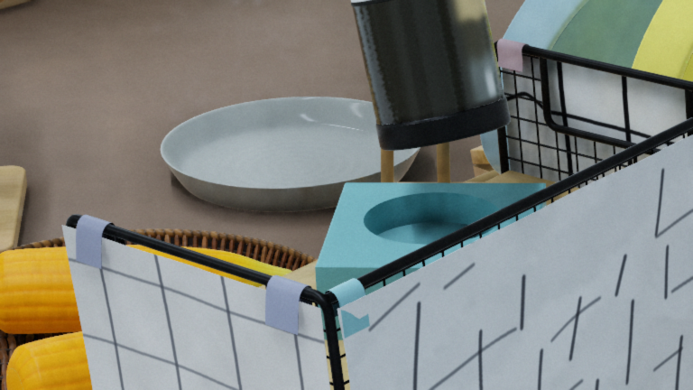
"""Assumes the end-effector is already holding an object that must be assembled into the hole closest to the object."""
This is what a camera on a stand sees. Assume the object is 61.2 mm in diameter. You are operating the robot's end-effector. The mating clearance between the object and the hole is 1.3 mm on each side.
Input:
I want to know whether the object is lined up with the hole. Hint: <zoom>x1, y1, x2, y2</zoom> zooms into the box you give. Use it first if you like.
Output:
<zoom>250, 0, 600, 350</zoom>
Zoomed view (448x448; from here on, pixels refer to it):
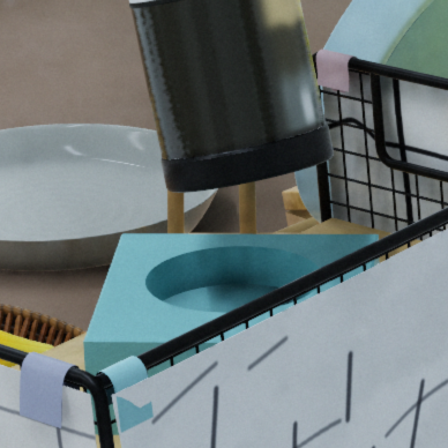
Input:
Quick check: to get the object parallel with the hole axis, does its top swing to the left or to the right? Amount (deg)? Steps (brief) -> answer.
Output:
Bottom at (250, 173)
50 mm back along its center line: (222, 36)
If it were straight, that would be at (246, 40)
The difference has a component of 23.9 px to the left
At about 2.83 px/mm, that's 23.9 / 2.83 = 8.4 mm
Its top leans asin(8.4 / 50) = 10° that way, so its bottom points to the right
Final answer: Right, 10°
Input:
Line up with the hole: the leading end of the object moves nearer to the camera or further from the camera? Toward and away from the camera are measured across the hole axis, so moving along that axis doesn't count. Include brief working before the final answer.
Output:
Bottom at (250, 173), hole at (233, 278)
Gap along the axis ≈ 38.2 mm
Pushed straight in, it lands at (254, 272)
Its miss has a component of 5.0 px further from the camera
Scale that way ≈ 1.03 px/mm
Offset = 5.0 / 1.03 = 4.9 mm
Final answer: Nearer
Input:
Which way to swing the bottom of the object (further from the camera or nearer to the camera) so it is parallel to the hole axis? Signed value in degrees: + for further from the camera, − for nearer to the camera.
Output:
14
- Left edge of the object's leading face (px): (167, 191)
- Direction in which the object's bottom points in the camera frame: [0.21, 0.97, 0.11]
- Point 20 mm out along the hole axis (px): (231, 226)
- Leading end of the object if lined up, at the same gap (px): (230, 179)
